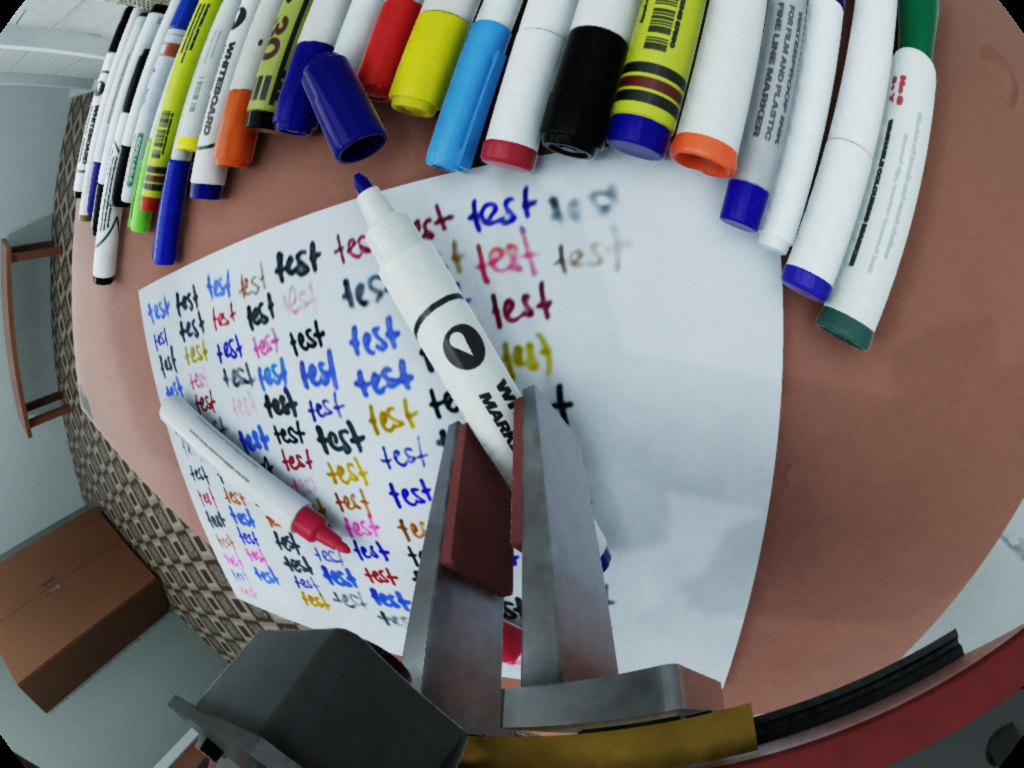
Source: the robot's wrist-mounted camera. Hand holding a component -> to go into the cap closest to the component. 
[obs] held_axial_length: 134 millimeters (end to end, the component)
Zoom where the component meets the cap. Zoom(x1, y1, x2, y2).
zoom(220, 110, 410, 300)
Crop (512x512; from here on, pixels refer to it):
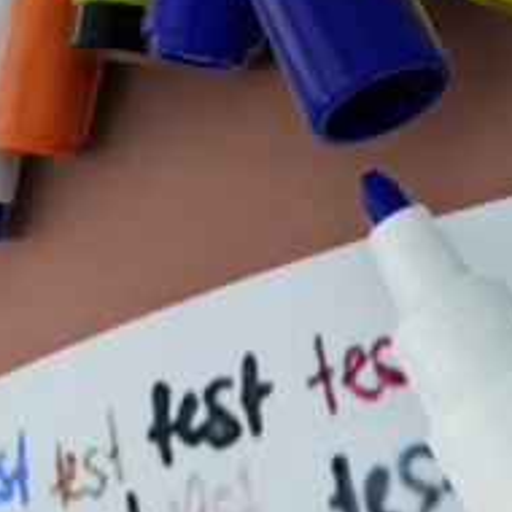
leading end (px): (366, 169)
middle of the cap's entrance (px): (383, 105)
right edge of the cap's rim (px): (442, 77)
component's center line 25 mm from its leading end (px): (486, 378)
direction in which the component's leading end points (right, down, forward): [-0.49, -0.84, -0.23]
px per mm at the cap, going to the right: 9.5
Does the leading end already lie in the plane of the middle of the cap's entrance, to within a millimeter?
no
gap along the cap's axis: 9.3 mm
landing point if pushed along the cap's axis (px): (331, 95)
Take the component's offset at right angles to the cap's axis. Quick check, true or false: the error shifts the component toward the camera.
True
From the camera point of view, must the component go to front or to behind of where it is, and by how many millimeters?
To behind, 8.5 mm
